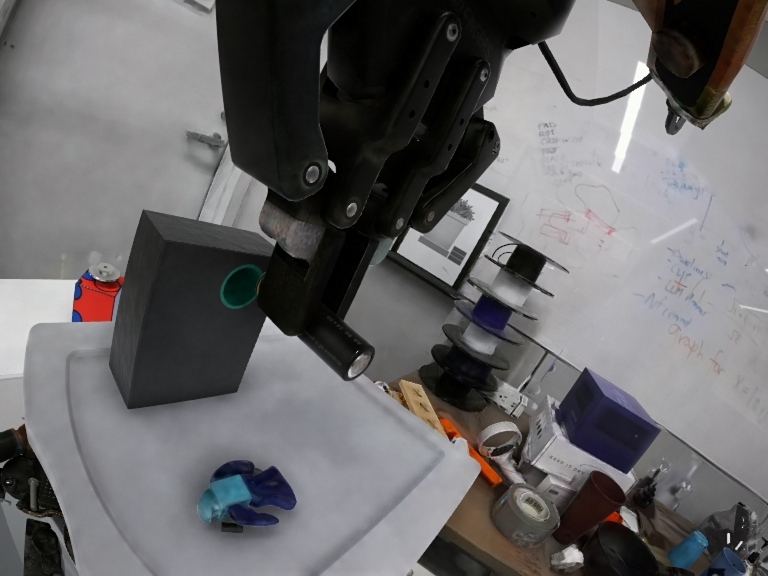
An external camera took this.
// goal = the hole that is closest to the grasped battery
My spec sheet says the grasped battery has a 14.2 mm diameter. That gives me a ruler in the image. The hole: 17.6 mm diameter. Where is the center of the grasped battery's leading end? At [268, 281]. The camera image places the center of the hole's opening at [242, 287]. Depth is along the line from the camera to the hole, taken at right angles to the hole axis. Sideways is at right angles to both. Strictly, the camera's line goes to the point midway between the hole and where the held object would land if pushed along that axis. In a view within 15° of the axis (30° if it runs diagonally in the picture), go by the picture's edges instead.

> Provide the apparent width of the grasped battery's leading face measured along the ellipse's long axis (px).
35 px
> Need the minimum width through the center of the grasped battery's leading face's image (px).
23 px
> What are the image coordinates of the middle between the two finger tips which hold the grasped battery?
[297, 318]
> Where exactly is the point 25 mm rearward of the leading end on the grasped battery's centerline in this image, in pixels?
[308, 318]
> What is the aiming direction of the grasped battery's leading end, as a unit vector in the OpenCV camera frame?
[-0.72, -0.52, 0.46]
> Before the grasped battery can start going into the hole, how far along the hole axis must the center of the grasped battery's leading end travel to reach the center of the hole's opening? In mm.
9.2 mm
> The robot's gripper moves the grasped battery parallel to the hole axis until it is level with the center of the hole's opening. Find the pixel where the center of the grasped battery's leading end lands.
[255, 270]
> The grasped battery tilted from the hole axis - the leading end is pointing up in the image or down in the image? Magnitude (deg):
up, 1°
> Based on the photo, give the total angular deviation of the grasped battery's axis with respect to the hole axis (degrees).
1°
